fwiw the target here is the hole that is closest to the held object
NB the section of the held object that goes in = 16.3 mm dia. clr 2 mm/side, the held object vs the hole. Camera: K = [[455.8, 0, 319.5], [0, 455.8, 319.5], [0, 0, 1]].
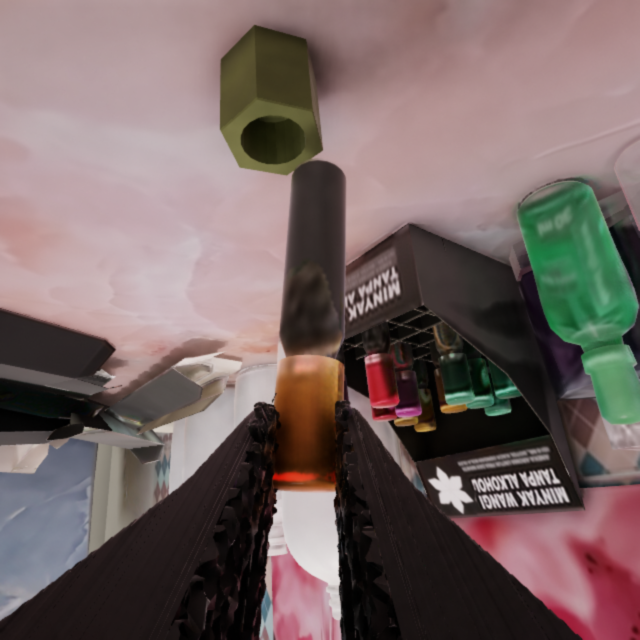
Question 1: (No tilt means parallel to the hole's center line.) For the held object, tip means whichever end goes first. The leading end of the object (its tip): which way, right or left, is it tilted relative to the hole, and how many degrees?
Right, 6.6°
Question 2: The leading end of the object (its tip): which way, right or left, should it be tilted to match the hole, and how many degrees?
Left, 6.6°
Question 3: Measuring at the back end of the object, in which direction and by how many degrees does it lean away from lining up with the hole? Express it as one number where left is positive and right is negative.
+6.6°
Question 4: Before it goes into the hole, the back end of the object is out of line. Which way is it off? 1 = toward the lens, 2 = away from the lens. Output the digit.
1
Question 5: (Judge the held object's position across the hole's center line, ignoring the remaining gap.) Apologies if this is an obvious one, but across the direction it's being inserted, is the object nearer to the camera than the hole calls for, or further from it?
nearer
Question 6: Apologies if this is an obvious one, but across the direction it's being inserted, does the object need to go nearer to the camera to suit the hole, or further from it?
further
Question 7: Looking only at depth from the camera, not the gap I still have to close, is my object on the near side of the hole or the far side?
It's on the near side.
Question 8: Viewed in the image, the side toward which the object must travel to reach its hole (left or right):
Left
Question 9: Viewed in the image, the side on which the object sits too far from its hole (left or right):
Right
